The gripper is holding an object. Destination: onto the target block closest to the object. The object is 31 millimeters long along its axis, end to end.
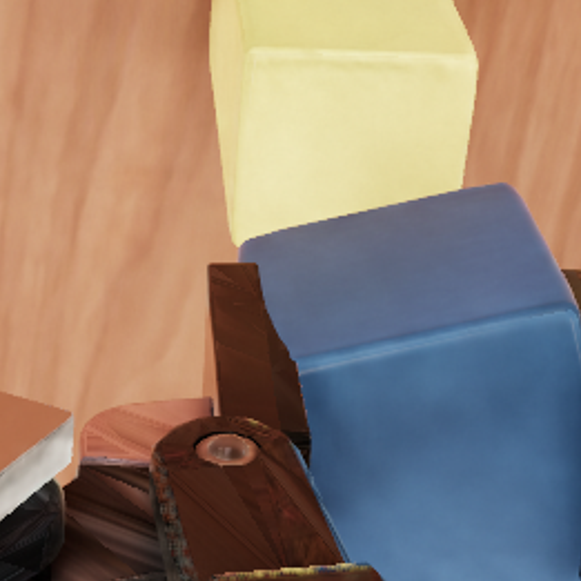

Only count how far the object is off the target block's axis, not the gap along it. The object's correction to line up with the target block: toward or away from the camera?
Toward
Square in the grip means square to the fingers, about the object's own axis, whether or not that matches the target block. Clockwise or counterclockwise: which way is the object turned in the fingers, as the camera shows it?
counterclockwise
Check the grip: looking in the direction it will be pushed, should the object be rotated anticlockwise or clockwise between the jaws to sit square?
It should be rotated clockwise between the jaws.
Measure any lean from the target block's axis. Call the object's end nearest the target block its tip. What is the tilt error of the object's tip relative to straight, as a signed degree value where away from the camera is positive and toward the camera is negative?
+8°
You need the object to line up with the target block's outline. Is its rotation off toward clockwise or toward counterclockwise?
It's off toward counterclockwise.
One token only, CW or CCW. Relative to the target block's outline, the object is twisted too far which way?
CCW
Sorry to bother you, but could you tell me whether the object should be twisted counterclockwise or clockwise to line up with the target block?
Clockwise
